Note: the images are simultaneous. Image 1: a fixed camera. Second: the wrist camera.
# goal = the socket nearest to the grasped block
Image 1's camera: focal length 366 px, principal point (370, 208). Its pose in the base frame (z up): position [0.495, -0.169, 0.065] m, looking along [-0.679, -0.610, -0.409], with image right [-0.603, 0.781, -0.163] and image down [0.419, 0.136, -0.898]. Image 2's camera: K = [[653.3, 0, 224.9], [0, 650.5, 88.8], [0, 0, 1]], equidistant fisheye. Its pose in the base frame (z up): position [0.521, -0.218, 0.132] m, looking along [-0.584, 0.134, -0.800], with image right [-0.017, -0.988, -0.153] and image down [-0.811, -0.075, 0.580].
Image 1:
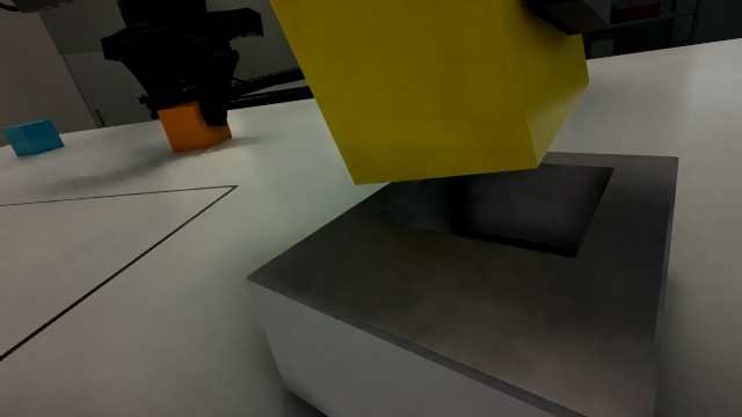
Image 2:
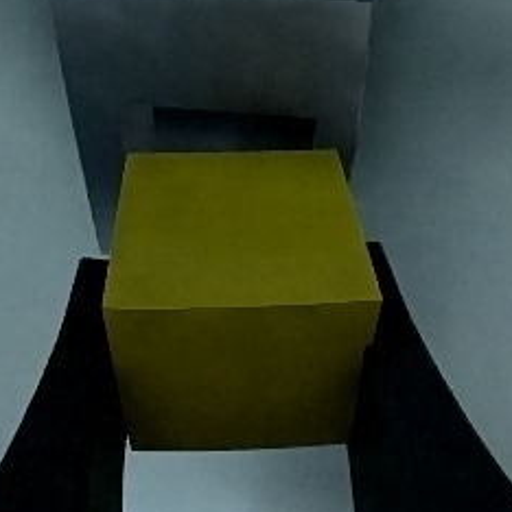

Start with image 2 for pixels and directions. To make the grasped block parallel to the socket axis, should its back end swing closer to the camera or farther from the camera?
Farther
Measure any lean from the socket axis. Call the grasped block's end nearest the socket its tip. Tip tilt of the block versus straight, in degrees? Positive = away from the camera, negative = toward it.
+10°
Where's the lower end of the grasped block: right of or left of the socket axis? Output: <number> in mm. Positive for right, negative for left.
5.3
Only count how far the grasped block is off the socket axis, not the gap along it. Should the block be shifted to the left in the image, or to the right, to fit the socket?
It should be shifted to the left.
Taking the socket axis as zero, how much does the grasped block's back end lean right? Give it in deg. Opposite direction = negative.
9
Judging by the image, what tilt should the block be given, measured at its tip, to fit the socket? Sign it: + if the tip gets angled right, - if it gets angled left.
9°
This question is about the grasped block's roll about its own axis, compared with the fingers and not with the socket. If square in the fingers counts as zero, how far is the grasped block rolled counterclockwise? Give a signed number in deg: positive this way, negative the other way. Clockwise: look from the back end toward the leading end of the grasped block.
1
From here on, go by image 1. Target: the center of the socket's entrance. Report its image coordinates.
(494, 192)
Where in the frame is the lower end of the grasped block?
(470, 135)
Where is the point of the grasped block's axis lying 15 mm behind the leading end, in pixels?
(450, 68)
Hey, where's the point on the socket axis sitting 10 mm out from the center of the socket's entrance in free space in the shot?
(493, 150)
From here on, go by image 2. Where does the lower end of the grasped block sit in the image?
(232, 232)
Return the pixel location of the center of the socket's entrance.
(216, 184)
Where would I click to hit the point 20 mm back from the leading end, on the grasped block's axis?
(236, 302)
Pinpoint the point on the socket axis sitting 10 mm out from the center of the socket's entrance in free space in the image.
(209, 217)
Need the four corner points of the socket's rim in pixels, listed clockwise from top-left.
(116, 102), (316, 118), (303, 252), (137, 235)
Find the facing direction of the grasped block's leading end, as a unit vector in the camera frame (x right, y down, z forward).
[-0.03, -0.47, 0.88]
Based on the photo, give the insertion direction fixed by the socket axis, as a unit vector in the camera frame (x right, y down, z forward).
[0.15, -0.58, 0.80]
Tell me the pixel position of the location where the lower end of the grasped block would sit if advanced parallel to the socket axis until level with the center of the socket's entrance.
(240, 188)
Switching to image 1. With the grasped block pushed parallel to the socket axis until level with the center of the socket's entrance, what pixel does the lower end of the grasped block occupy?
(473, 189)
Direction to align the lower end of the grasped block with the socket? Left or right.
Right
